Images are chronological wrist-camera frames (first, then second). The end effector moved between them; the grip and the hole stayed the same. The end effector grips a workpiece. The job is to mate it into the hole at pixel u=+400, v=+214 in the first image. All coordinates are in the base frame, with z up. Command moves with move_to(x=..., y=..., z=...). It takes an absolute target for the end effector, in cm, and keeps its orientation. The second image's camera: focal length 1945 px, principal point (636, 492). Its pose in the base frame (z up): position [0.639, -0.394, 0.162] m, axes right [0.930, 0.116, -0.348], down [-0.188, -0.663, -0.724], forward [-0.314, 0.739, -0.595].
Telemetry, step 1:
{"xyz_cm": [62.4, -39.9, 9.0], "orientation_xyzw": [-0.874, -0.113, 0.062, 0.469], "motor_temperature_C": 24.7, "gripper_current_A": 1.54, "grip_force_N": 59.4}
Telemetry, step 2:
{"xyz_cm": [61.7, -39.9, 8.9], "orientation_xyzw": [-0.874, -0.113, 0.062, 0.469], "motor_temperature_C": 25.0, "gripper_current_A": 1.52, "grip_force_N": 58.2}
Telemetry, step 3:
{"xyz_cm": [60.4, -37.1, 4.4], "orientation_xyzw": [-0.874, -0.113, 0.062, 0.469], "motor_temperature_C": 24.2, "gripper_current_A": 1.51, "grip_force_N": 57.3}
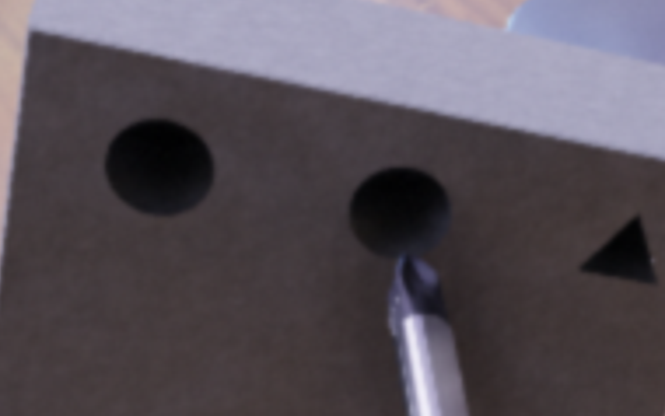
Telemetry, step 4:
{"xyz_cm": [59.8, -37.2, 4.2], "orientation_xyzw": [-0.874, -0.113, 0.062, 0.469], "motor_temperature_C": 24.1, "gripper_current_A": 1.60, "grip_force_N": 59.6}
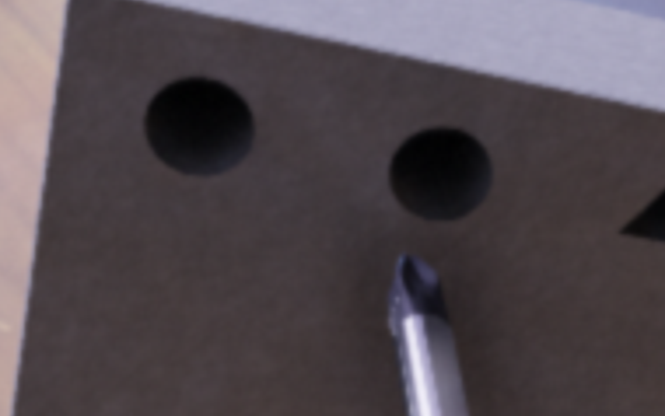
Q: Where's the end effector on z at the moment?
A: 4.2 cm
